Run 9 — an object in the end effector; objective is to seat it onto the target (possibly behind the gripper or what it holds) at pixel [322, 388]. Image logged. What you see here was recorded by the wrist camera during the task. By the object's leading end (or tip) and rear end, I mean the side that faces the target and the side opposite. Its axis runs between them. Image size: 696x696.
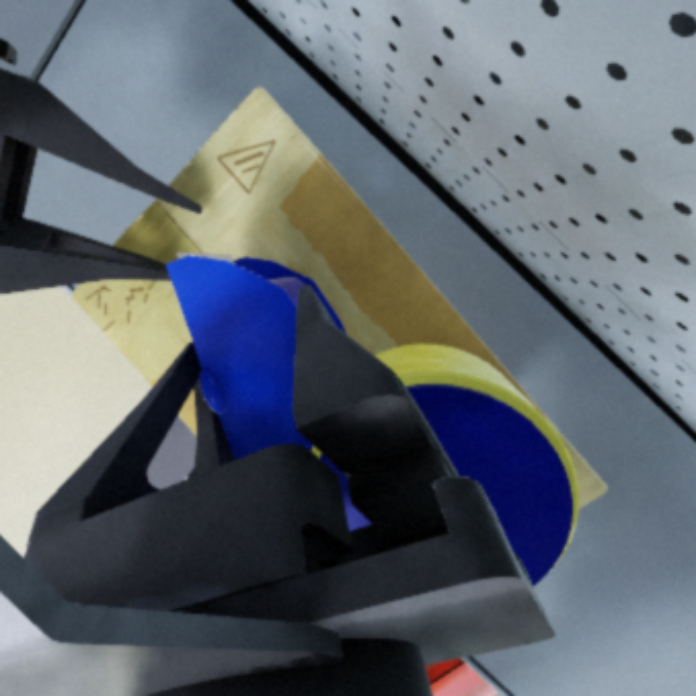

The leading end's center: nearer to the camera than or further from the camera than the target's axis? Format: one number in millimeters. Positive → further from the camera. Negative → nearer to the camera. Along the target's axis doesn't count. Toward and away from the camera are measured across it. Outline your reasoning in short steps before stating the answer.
Leading end at (320, 400), target at (322, 388)
Gap along the axis ≈ 17.7 mm
Pushed straight on, it lands at (324, 389)
Its miss has a component of 0.1 px further from the camera
Scale that way ≈ 1.85 px/mm
Offset = 0.1 / 1.85 = 0.1 mm
Final answer: +0.1
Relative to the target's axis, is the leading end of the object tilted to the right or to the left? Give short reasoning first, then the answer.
Leading end at (320, 400)
30 mm back along its center line: (309, 424)
If it were straight, that would be at (313, 426)
The difference has a component of 4.6 px to the left
At about 2.48 px/mm, that's 4.6 / 2.48 = 1.9 mm
Its rear end leans asin(1.9 / 30) = 4° that way, so its leading end points to the right
Final answer: Right
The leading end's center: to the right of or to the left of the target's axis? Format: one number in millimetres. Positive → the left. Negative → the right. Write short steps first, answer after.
Leading end at (320, 400), target at (322, 388)
Gap along the axis ≈ 17.7 mm
Pushed straight on, it lands at (324, 389)
Its miss has a component of 1.8 px to the right
Scale that way ≈ 1.96 px/mm
Offset = 1.8 / 1.96 = 0.9 mm
Final answer: -0.9
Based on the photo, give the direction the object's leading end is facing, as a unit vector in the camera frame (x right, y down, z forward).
[0.22, -0.18, 0.96]
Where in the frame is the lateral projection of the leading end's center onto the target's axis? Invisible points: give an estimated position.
(319, 400)
